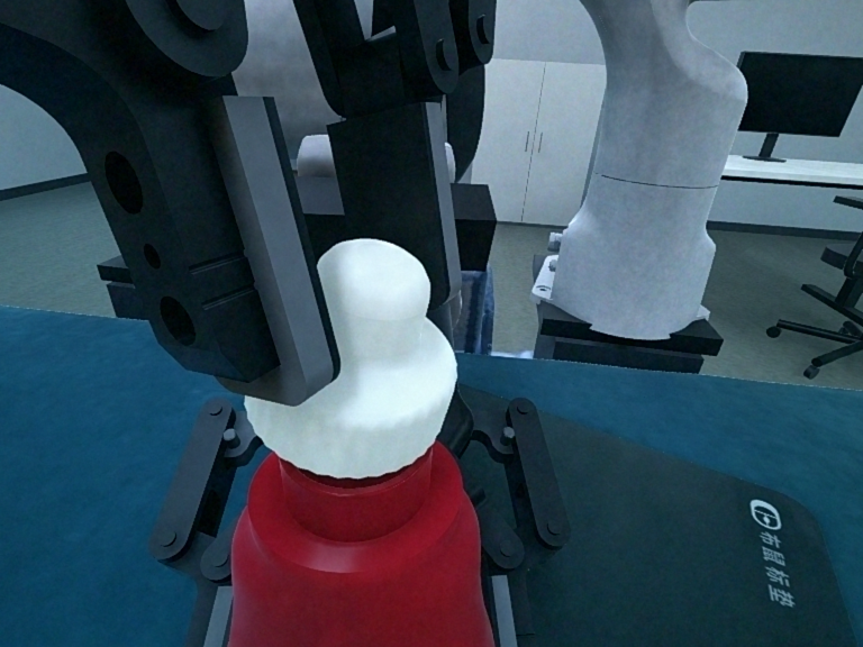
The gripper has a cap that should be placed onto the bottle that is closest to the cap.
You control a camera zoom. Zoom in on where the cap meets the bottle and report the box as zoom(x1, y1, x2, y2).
zoom(190, 180, 620, 610)
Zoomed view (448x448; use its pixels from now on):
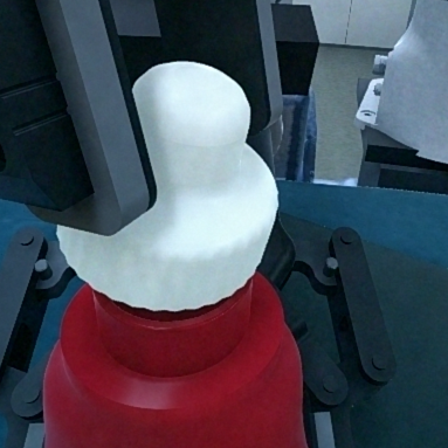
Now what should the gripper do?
Tilt the cap's top 10 degrees left and 9 degrees away from the camera, pivoting on its leading end. Move the cap 4.8 mm toward the camera. Then slide it straight on.
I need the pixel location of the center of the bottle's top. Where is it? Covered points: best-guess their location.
(174, 265)
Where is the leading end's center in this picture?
(166, 224)
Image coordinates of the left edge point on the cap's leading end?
(57, 217)
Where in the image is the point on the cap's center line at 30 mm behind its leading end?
(195, 88)
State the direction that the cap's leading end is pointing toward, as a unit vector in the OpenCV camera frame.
[-0.26, 0.79, 0.55]
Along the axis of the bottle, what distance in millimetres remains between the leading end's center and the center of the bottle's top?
6.2 mm
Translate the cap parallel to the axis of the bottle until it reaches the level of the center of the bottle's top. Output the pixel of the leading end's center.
(167, 249)
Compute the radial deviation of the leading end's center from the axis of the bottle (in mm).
5.0 mm
